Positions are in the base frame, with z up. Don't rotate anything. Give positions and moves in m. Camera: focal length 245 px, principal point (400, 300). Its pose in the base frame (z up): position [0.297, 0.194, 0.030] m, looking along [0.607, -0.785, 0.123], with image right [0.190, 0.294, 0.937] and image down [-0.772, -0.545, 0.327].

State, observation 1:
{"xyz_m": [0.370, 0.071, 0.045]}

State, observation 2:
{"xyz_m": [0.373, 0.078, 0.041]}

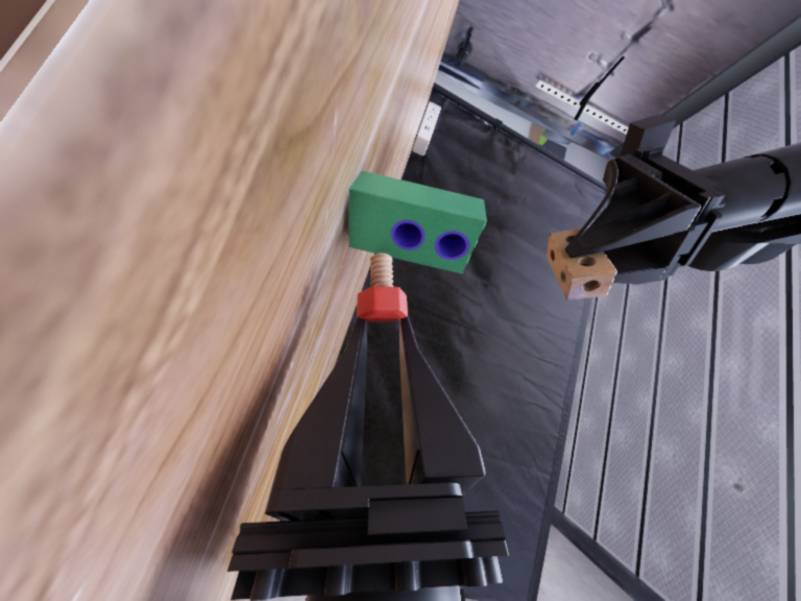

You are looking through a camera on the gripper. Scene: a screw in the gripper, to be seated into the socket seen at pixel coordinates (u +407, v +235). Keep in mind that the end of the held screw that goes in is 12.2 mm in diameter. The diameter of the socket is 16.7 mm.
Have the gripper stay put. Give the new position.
[0.373, 0.078, 0.041]
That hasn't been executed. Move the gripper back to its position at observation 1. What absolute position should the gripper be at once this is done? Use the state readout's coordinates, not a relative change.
[0.370, 0.071, 0.045]
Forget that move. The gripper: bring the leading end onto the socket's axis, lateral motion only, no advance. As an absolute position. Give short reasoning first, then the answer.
Now at [0.373, 0.078, 0.041]
Move by [0.000, 0.005, 0.011]
x: 0.373 + 0.000 = 0.373
y: 0.078 + 0.005 = 0.083
z: 0.041 + 0.011 = 0.052
=> [0.373, 0.083, 0.052]
